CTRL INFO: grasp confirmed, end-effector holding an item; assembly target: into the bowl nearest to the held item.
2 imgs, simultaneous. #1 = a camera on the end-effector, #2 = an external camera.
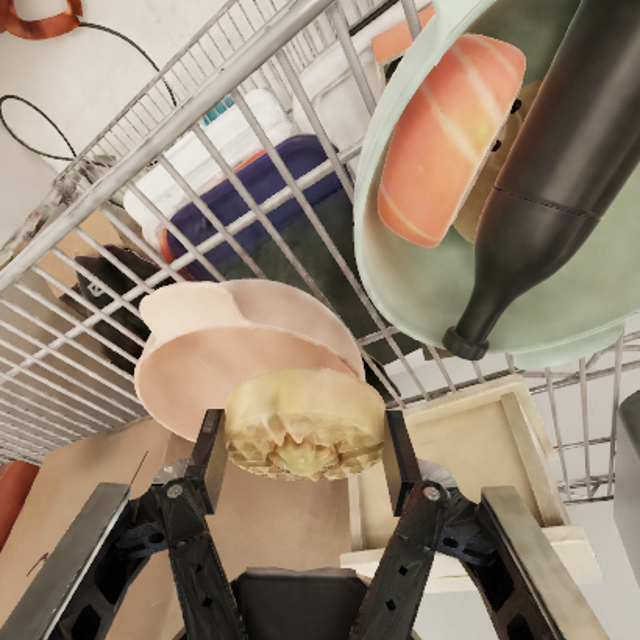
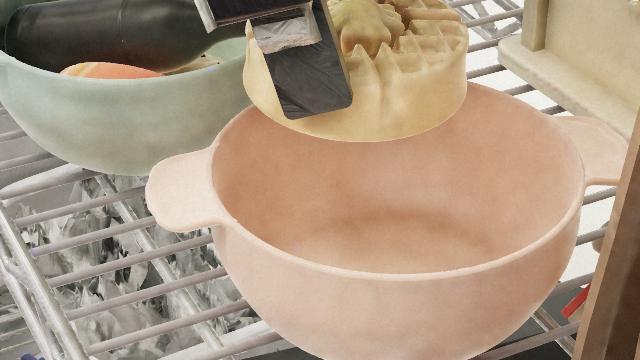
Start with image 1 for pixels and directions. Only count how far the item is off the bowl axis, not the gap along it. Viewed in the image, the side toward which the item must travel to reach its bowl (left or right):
Left
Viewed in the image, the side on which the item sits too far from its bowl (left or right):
Right
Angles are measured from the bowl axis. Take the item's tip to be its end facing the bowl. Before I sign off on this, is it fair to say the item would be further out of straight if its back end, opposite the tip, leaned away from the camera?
Yes
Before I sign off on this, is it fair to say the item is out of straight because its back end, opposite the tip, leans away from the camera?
Yes
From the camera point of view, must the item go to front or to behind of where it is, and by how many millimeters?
To behind, 17.6 mm
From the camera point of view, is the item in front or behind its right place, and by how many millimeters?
In front, 17.6 mm
